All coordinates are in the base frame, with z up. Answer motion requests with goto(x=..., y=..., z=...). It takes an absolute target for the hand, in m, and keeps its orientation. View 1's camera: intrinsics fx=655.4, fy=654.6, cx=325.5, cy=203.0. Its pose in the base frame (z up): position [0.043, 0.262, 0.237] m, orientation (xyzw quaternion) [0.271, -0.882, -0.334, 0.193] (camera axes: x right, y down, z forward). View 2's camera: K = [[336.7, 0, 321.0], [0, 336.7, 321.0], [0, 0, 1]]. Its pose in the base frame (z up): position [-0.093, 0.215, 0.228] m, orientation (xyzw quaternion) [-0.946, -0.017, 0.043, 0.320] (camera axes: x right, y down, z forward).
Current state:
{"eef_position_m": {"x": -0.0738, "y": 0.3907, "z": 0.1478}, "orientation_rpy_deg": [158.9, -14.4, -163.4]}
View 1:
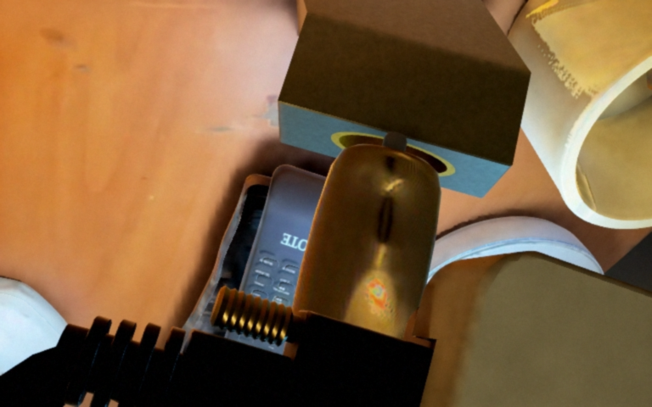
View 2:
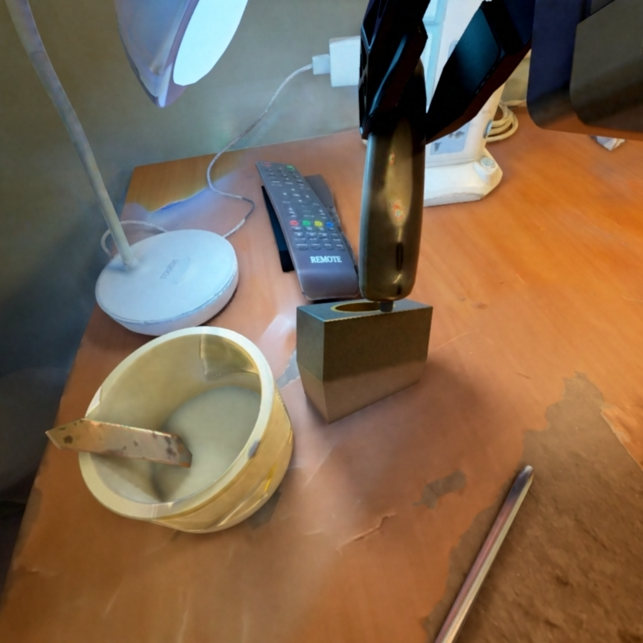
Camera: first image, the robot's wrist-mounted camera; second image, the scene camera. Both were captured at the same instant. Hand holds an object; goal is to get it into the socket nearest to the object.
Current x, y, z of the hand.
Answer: {"x": -0.0738, "y": 0.3907, "z": 0.1478}
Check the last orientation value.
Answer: [158.9, -14.4, -163.4]
